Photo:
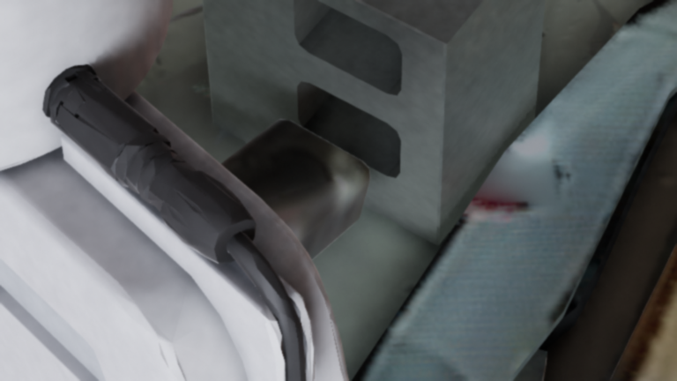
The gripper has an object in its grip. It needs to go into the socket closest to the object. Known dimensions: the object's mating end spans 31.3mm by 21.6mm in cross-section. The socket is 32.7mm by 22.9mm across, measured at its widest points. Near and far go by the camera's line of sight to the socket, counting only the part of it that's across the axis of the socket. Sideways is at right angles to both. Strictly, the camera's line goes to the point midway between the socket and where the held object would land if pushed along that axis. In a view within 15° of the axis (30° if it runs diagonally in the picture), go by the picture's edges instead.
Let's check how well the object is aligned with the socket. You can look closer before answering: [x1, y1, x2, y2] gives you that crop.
[220, 30, 460, 270]
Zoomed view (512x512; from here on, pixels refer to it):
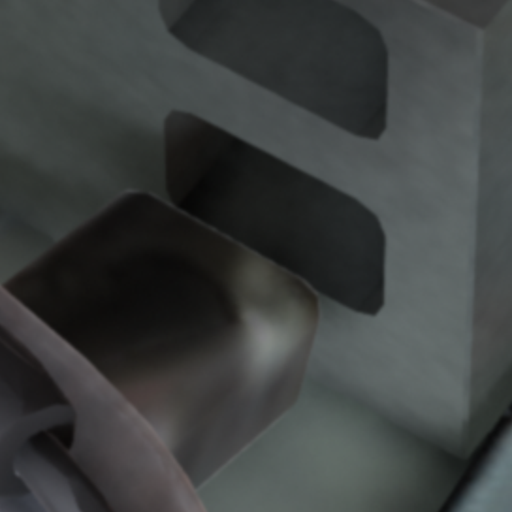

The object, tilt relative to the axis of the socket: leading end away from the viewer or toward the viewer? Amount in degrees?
15.9° away

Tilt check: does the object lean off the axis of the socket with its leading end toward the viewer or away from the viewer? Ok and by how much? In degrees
15.9° away

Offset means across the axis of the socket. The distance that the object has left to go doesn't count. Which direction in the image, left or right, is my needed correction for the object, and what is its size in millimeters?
Left, 0.9 mm

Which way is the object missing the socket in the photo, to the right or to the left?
It's missing it to the right.

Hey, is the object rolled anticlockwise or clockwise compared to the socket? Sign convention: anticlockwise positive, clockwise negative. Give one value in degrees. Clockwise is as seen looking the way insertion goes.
-2.6

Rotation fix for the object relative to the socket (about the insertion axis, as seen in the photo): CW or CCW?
CCW

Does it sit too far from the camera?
Yes.

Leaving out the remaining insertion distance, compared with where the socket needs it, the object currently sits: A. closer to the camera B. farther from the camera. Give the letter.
B
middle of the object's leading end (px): (215, 293)
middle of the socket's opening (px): (273, 212)
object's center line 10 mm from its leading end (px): (170, 332)
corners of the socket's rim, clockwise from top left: (162, 96), (385, 214), (384, 326), (167, 210)
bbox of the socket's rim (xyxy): [162, 96, 385, 326]
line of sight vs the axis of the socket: 60.0°
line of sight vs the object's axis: 45.6°
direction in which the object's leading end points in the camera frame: [0.53, -0.48, 0.70]
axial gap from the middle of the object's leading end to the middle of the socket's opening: 12.9 mm
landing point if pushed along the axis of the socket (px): (274, 223)
